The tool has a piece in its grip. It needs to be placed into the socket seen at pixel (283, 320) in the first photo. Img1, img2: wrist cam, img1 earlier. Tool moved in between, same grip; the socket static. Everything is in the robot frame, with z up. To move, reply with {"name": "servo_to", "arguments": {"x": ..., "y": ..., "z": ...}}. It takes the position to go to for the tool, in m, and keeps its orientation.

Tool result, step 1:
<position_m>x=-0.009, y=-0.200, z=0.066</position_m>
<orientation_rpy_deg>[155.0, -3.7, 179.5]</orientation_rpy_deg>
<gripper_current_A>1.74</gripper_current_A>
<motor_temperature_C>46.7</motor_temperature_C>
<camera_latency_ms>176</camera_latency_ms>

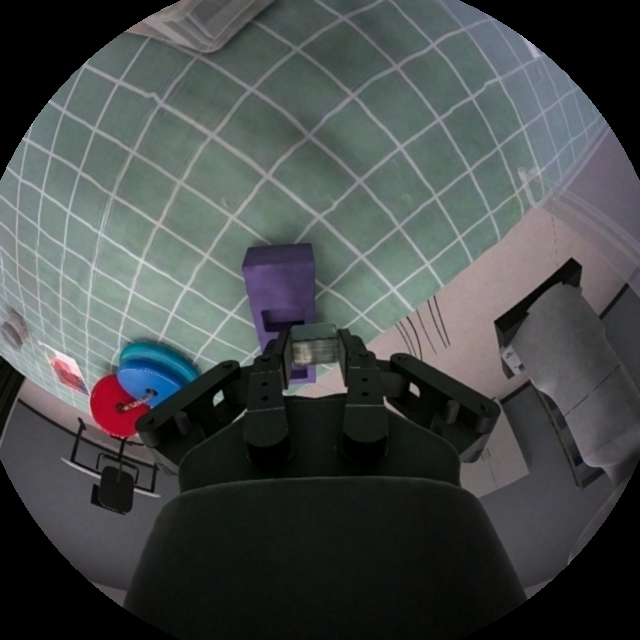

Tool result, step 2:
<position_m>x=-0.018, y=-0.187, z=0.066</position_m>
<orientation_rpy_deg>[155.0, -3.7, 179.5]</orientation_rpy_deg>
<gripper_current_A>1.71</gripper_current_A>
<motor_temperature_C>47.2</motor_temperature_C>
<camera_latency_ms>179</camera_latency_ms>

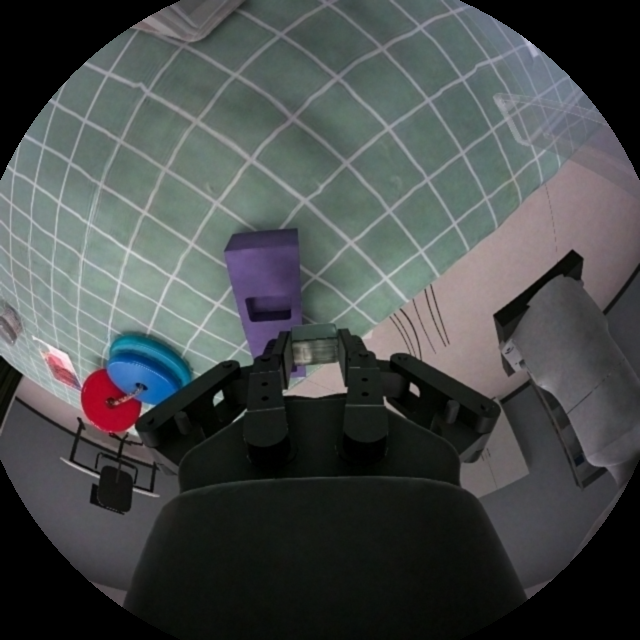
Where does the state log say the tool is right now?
x=-0.018, y=-0.187, z=0.066
